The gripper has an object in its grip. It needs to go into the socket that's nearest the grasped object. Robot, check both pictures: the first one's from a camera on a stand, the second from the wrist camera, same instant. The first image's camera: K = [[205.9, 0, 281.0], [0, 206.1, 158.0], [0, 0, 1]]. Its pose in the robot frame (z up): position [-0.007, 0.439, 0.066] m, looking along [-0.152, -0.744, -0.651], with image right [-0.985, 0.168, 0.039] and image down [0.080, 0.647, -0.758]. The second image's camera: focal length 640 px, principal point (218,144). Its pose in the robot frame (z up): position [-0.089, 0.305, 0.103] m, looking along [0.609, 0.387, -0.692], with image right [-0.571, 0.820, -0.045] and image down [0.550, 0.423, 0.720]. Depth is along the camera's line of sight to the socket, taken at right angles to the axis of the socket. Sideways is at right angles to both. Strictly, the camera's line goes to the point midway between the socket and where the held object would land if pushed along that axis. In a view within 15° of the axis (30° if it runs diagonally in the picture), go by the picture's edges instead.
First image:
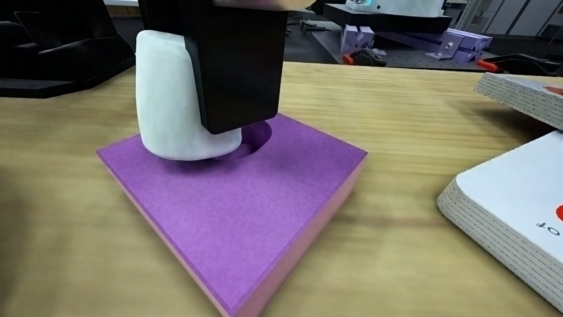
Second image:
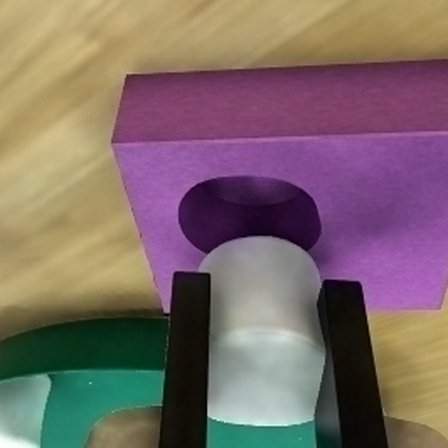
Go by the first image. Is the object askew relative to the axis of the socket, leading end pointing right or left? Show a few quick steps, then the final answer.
Leading end at (194,142)
10 mm back along its center line: (195,113)
If it were straight, that would be at (186,114)
The difference has a component of 9.0 px right
At about 3.6 px/mm, that's 9.0 / 3.6 = 2.5 mm
Its tail end leans asin(2.5 / 10) = 14° that way, so its leading end points left
Answer: Left

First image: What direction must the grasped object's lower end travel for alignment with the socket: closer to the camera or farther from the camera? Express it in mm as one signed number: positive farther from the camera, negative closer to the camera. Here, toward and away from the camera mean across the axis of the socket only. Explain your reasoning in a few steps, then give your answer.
The first image: leading end at (194,142), socket at (231,132)
The second image: leading end at (257,281), socket at (248,223)
Let g be the gap along the axis, d the offset away from the first image's camera, and s the offset to the right in the first image
s ≈ -13.0 mm
In the first image it looks -1.9 mm out along the axis: 0.84 g + 0.54 d + 0.05 s = -1.9
In the second image it looks 2.3 mm across the axis (right is positive): -0.9 d + 0.43 s = 2.3
Solving: g = 4.1 mm, d = -8.8 mm
Answer: 8.8

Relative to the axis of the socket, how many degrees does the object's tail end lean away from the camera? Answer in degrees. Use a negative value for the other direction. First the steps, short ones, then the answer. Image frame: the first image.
Leading end at (194,142)
10 mm back along its center line: (195,113)
If it were straight, that would be at (186,114)
The difference has a component of 1.4 px farther from the camera
At about 1.58 px/mm, that's 1.4 / 1.58 = 0.9 mm
Its tail end leans asin(0.9 / 10) = 5° that way, so its leading end points closer to the camera
Answer: 5
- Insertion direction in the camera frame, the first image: [-0.04, 0.76, 0.65]
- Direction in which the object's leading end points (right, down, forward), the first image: [-0.24, 0.84, 0.49]
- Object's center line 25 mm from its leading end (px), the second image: (261,372)
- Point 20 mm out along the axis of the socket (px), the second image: (246,308)
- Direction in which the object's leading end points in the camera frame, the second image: [0.02, -0.51, 0.86]
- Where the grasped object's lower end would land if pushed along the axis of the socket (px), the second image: (257,265)
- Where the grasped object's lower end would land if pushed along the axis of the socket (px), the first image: (197,152)
